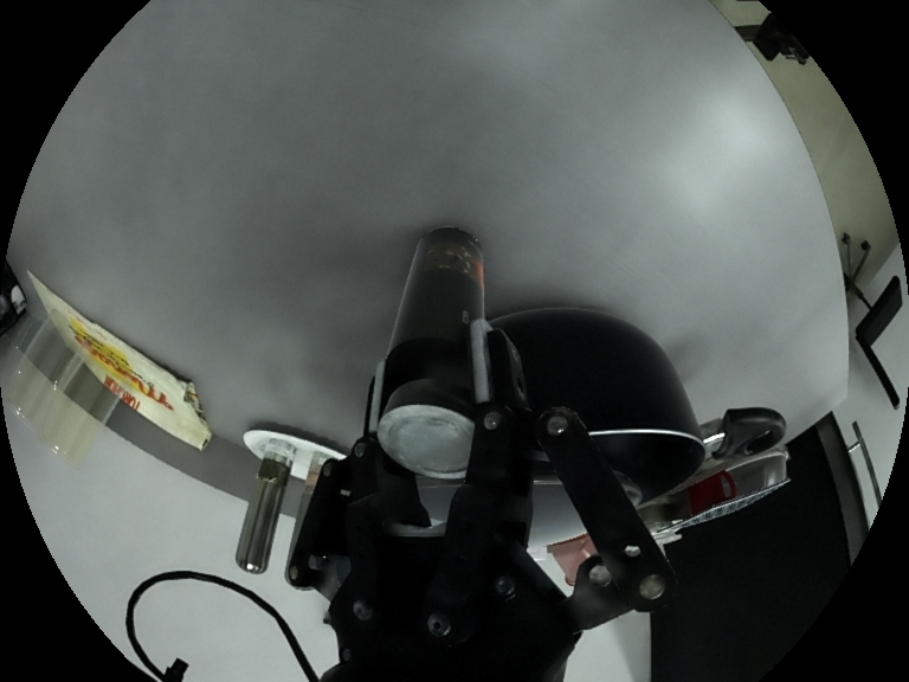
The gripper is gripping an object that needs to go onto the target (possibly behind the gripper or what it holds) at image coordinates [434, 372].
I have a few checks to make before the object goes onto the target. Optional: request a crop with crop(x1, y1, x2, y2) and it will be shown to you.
crop(340, 330, 530, 520)
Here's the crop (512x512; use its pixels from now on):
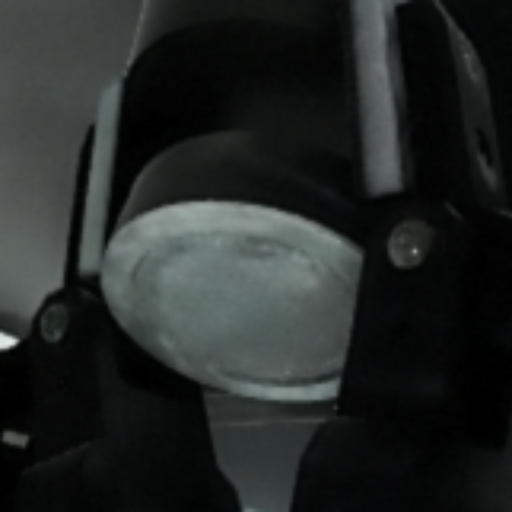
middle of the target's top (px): (253, 113)
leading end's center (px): (270, 243)
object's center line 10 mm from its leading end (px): (254, 300)
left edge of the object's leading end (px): (128, 210)
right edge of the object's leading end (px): (416, 273)
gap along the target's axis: 2.0 cm
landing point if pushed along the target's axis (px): (281, 127)
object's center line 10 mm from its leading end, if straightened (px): (264, 309)
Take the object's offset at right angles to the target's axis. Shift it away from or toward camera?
Toward
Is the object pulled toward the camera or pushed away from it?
pushed
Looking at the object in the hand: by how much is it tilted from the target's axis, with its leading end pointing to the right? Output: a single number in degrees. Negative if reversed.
8
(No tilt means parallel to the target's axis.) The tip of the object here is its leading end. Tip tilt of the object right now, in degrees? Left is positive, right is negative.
-8°
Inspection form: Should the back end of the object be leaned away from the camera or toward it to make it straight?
The back end should be leaned 11° away from the camera.
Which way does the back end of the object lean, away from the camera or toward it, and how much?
Toward the camera, 11 degrees.
